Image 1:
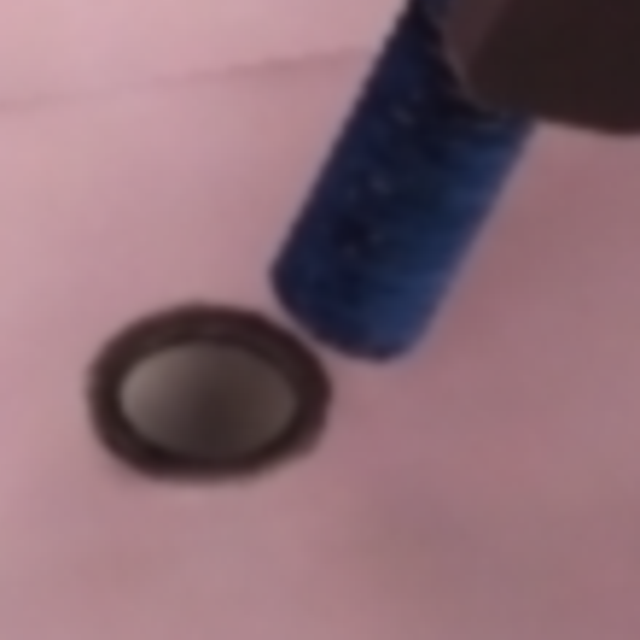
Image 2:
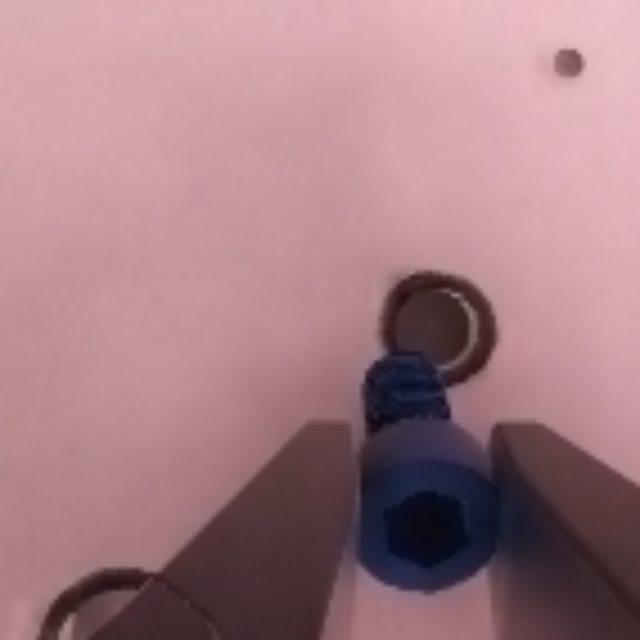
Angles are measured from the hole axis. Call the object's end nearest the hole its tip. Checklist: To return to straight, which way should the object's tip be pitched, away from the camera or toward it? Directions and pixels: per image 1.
The tip should be pitched 9° away from the camera.

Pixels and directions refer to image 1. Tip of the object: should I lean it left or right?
Right.

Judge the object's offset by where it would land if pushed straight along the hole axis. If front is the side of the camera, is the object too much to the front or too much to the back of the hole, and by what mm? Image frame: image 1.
Too much to the front, 2.0 mm.

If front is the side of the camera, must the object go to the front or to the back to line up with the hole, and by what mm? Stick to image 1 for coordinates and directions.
To the back, 2.0 mm.

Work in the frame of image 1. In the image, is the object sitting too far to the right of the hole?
Yes
